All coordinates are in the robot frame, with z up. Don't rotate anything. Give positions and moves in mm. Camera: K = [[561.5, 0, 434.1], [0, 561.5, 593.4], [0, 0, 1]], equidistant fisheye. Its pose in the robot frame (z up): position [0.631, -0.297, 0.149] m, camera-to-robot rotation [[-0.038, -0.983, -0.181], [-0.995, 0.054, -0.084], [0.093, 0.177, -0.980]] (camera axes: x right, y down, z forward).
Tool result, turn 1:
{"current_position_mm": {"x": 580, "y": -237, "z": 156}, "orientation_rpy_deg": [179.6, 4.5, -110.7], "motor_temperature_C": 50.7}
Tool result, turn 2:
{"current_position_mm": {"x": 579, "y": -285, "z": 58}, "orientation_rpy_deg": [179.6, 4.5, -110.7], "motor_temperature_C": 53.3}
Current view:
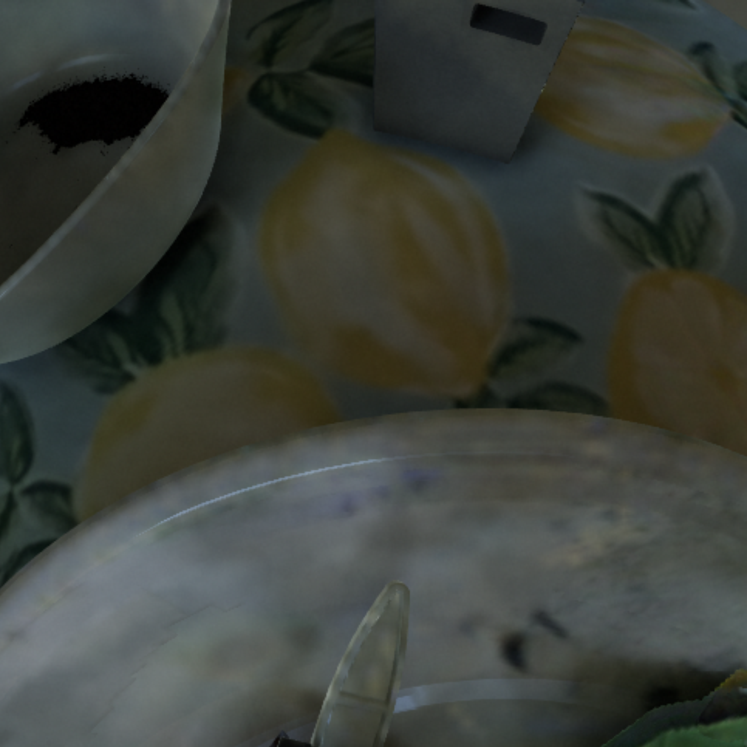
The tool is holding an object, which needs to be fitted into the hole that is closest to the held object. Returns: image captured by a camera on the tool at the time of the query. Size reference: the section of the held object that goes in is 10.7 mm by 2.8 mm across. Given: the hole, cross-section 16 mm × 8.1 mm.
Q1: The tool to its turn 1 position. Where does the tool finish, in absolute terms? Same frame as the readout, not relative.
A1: {"x": 580, "y": -237, "z": 156}
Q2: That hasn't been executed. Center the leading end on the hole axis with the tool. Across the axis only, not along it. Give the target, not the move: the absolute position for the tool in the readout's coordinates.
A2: {"x": 582, "y": -275, "z": 57}
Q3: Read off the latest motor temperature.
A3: 53.3 C
